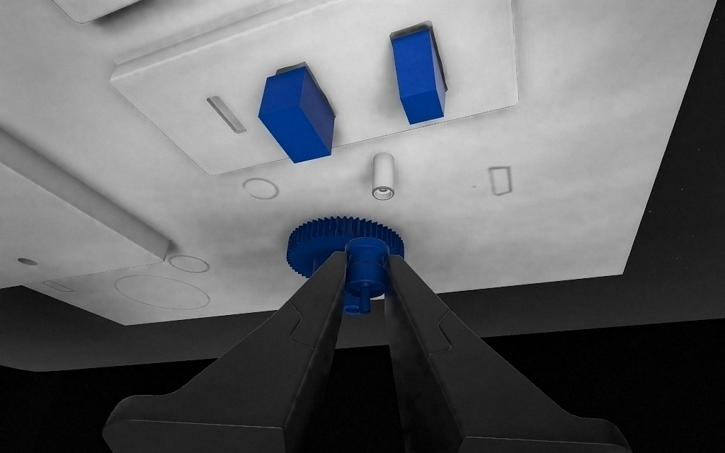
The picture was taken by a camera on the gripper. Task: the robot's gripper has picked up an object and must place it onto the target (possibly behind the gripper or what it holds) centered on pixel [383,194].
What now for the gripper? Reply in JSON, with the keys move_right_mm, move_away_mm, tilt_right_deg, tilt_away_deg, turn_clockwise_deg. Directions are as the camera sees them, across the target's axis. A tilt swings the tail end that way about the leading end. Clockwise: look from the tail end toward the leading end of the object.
{"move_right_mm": 5.1, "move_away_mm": 6.7, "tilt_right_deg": 0, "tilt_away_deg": 1, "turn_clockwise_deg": 0}
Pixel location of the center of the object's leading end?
(367, 247)
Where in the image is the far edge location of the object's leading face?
(367, 258)
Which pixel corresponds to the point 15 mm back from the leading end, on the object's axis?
(365, 289)
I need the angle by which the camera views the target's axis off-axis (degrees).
54°
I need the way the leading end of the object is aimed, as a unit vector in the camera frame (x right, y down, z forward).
[0.04, -0.84, 0.54]
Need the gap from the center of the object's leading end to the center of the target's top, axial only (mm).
26.6 mm
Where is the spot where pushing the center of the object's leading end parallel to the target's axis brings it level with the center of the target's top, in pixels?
(369, 182)
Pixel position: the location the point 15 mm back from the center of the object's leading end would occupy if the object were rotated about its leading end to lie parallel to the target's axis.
(365, 290)
